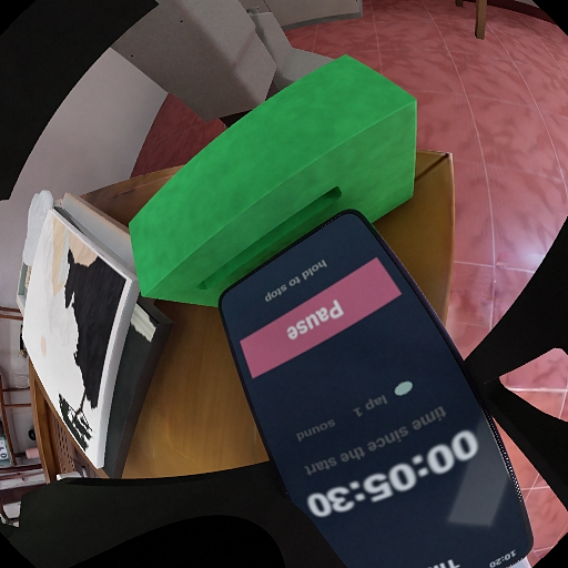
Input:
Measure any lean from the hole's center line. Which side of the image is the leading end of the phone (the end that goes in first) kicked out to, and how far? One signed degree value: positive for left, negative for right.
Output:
-2°

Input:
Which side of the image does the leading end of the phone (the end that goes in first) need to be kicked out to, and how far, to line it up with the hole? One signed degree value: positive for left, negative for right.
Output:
2°

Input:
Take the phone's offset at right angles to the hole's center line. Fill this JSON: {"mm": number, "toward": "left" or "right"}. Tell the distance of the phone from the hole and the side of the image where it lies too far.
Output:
{"mm": 5, "toward": "right"}

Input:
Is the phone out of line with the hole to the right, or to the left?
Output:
right

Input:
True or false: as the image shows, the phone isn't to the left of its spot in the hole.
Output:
True

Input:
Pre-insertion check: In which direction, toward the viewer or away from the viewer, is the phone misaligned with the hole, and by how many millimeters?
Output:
Away from the viewer, 8 mm

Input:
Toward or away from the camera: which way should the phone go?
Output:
Toward the camera

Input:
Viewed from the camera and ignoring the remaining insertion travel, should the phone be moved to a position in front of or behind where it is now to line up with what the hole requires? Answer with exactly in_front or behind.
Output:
in_front

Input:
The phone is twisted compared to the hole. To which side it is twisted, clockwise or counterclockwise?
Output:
Clockwise

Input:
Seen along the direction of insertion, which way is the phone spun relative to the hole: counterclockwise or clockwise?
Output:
It's spun clockwise.

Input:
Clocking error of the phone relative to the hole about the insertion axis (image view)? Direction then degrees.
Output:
CW 2 deg

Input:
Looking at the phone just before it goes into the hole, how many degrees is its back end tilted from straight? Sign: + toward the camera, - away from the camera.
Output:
+12°

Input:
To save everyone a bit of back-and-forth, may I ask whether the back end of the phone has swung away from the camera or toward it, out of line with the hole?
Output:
Toward

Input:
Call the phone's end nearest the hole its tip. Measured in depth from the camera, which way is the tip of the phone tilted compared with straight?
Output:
Away from the camera
